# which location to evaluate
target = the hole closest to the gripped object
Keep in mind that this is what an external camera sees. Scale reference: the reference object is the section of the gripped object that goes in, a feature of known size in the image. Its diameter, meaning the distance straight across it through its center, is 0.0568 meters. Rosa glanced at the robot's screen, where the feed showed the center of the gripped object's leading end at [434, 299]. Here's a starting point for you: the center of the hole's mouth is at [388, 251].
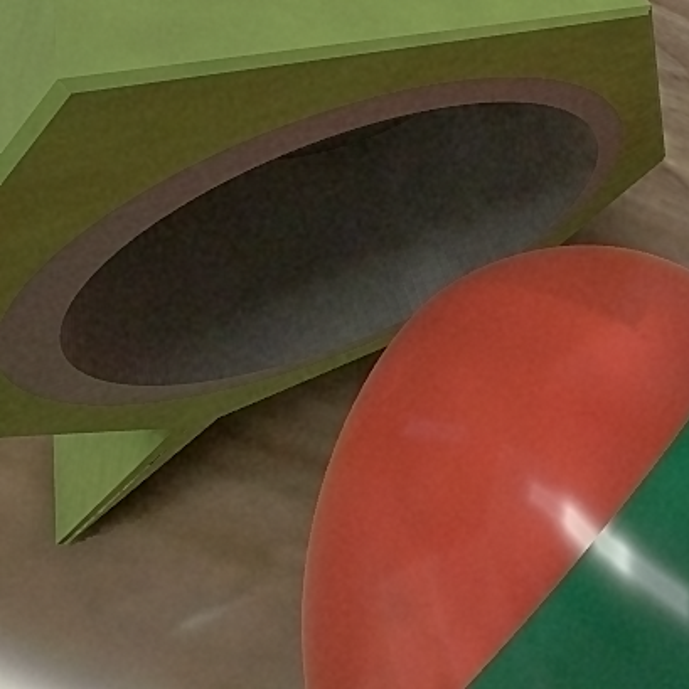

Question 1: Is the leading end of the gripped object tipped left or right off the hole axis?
left
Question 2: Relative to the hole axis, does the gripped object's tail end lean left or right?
right
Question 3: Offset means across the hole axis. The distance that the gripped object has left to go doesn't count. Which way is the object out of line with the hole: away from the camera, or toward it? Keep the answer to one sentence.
It is out of line away from the camera.
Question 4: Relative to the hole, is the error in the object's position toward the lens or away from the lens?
Away from the lens
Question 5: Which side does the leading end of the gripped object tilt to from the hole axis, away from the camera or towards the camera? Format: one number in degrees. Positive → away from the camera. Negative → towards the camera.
-3
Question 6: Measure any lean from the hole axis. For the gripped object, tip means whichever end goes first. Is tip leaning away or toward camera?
toward
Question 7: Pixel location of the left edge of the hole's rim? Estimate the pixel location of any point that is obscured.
[92, 377]
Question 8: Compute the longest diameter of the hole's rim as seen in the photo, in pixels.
574
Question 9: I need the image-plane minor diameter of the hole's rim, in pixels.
198
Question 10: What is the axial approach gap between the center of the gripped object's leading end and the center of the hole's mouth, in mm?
6.8
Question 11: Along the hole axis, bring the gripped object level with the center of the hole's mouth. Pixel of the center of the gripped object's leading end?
[417, 251]
